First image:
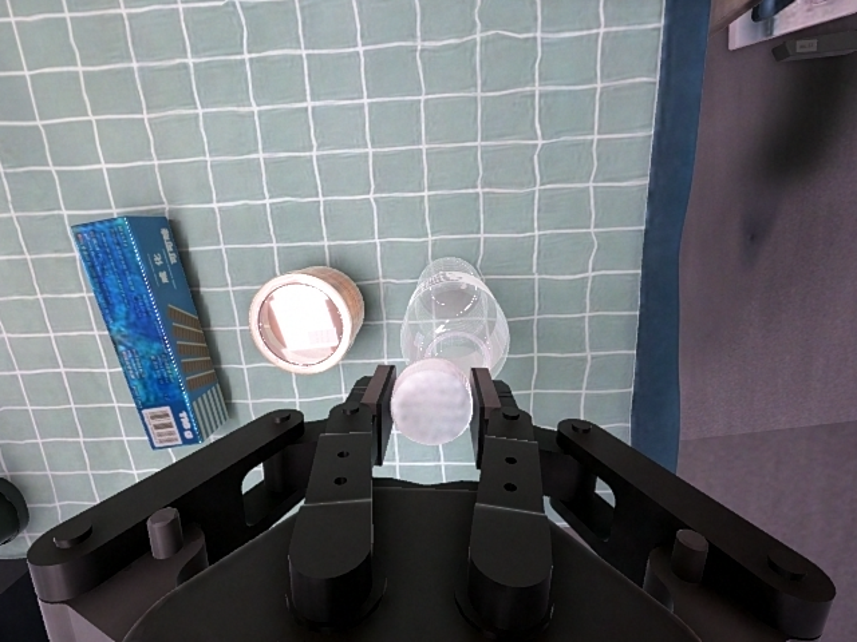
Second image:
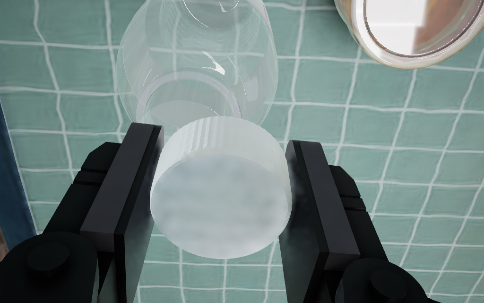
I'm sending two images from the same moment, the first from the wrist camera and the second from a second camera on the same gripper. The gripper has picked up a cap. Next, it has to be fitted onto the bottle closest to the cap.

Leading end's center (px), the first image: [432, 393]
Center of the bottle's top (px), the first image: [458, 374]
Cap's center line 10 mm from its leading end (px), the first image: [431, 405]
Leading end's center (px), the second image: [223, 172]
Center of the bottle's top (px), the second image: [184, 144]
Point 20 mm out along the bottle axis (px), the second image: [174, 191]
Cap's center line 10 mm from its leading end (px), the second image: [221, 199]
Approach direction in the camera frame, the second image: [-0.01, -0.53, 0.85]
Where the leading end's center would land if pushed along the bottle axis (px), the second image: [224, 141]
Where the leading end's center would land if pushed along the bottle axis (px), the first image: [432, 379]
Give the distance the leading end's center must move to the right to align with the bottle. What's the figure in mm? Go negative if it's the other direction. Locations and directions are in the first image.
11
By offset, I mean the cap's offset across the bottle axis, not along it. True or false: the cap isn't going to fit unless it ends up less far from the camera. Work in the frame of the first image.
True
